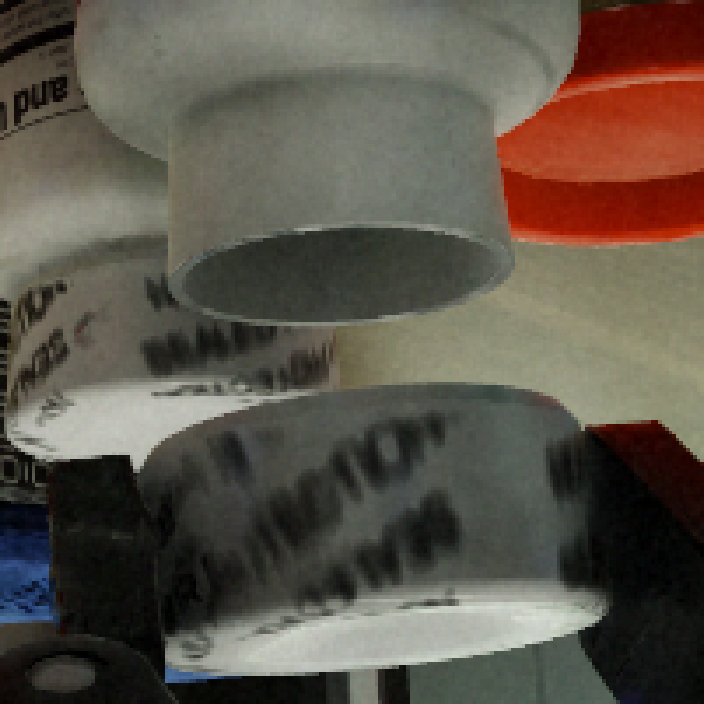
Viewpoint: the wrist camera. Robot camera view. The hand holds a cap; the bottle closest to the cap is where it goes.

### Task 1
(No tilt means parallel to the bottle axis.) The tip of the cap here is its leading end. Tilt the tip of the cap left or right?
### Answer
Right
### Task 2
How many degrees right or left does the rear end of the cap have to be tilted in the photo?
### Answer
4° left.
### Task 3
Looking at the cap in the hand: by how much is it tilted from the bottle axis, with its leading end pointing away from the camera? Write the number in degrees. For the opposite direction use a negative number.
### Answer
1
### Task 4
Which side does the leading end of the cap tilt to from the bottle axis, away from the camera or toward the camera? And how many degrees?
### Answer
away, 1 deg
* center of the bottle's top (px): (338, 279)
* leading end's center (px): (354, 438)
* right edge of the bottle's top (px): (516, 269)
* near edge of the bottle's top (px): (334, 223)
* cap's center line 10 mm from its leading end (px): (369, 552)
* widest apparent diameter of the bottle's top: 346 px
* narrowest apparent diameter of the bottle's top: 102 px
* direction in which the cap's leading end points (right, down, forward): [-0.08, -0.95, 0.31]
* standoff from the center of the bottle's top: 14.6 mm
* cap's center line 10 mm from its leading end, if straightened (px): (361, 553)
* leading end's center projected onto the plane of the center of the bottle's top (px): (344, 278)
